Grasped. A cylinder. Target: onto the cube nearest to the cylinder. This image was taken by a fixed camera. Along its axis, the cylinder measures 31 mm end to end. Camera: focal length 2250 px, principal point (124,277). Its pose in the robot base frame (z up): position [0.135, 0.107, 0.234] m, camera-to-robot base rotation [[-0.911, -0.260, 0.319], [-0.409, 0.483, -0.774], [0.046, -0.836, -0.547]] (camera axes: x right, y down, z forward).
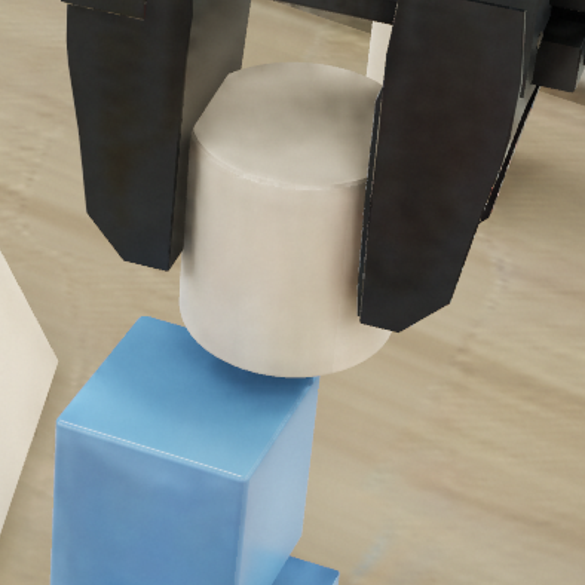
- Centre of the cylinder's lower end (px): (287,311)
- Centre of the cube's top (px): (191,391)
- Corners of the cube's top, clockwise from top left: (140,311), (324,364), (247,481), (51,420)
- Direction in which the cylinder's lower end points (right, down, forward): [-0.02, 0.79, 0.61]
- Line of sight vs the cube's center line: 54.1°
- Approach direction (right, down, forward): [-0.05, 0.84, 0.55]
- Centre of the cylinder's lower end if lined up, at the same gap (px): (194,348)
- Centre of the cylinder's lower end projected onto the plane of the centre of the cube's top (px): (282,354)
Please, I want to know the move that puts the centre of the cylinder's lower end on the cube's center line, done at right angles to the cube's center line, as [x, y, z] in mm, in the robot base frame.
[7.7, 13.9, 0.0]
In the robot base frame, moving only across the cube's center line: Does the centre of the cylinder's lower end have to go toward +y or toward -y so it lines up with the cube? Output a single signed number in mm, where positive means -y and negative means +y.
-13.9
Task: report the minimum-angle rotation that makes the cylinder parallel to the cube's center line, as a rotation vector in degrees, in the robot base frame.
[5, 0, 0]
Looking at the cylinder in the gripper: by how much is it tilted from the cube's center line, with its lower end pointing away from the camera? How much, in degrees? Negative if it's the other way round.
+4.6
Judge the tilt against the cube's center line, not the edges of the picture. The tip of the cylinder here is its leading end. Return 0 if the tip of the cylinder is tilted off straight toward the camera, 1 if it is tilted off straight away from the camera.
1
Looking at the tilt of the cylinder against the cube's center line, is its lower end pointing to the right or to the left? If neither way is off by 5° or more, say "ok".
ok
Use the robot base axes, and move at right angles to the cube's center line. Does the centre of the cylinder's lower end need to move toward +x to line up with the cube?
Yes
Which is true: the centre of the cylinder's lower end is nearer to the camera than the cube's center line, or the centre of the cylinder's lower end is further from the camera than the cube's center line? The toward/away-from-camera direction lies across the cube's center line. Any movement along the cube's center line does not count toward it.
Further
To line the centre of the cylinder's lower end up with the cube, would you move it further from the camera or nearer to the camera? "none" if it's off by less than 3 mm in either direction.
Nearer
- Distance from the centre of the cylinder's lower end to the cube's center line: 15.9 mm
